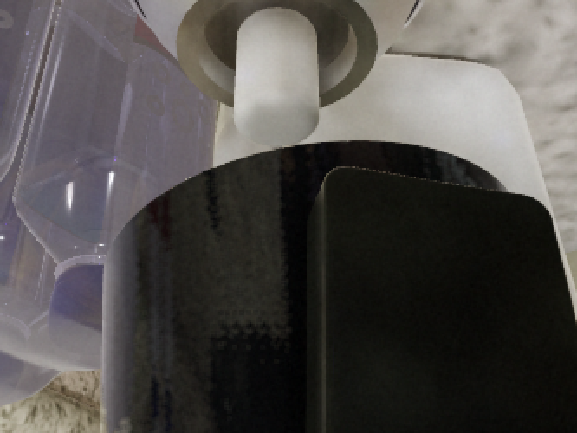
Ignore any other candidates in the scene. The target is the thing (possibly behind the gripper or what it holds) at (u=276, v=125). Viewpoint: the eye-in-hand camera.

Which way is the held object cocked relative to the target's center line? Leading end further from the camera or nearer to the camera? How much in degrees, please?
Further, 1°

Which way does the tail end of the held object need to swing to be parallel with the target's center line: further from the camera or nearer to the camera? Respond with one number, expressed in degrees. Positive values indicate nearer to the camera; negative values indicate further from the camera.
-1

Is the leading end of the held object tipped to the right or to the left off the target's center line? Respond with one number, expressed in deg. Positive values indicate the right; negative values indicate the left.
-7

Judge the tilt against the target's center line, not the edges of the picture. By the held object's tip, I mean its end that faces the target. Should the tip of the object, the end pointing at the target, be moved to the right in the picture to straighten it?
Yes

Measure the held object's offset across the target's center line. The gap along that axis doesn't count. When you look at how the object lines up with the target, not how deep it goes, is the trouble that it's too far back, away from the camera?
Yes
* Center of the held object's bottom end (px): [314, 269]
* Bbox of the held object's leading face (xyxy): [104, 140, 519, 357]
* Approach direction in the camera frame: [-0.01, -0.78, 0.62]
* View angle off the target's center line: 51°
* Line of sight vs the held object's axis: 61°
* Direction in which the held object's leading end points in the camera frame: [-0.12, -0.77, 0.63]
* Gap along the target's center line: 20 mm
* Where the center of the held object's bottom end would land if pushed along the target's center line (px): [311, 141]
